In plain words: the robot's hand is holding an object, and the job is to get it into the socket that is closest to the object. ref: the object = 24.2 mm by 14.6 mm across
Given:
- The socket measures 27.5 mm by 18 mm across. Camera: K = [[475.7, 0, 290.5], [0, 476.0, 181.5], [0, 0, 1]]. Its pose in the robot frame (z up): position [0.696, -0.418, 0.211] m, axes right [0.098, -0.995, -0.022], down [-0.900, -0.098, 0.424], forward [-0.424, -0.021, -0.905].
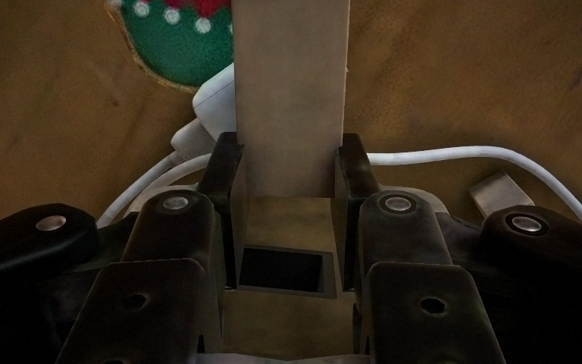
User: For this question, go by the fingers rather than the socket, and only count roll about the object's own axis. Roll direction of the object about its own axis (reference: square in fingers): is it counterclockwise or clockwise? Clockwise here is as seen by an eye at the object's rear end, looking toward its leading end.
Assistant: clockwise
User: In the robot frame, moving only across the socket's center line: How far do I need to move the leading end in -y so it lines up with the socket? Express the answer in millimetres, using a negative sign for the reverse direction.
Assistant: -2
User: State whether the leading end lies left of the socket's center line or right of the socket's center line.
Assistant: right
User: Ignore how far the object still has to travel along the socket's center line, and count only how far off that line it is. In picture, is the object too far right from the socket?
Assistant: Yes
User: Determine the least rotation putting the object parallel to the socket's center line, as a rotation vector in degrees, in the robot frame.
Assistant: [0, -1, -5]
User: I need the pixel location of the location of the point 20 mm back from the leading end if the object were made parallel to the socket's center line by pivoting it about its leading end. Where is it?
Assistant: [298, 108]
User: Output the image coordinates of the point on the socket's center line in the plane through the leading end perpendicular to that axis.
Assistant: [284, 179]
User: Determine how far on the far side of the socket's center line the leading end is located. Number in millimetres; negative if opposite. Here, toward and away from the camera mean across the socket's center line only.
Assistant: -2
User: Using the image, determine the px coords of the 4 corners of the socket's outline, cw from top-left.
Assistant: [231, 246], [322, 255], [324, 293], [221, 283]
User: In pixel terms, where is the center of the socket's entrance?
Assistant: [275, 268]
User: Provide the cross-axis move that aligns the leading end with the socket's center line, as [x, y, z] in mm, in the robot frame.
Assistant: [0.0, 1.7, -2.5]
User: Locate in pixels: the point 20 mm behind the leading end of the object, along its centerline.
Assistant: [291, 108]
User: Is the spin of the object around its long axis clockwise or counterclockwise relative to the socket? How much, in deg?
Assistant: 1° clockwise
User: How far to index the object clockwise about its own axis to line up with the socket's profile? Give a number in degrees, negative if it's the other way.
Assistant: -1
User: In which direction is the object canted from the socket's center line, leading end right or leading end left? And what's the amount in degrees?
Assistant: 5° right
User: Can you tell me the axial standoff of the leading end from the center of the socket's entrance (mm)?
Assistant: 28
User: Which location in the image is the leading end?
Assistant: [290, 184]
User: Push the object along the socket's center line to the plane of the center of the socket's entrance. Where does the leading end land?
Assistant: [280, 274]
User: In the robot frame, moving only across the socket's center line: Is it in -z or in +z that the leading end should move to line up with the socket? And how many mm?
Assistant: 2 mm -z
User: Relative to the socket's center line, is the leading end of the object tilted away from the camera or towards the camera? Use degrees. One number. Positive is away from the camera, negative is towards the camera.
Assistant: 0
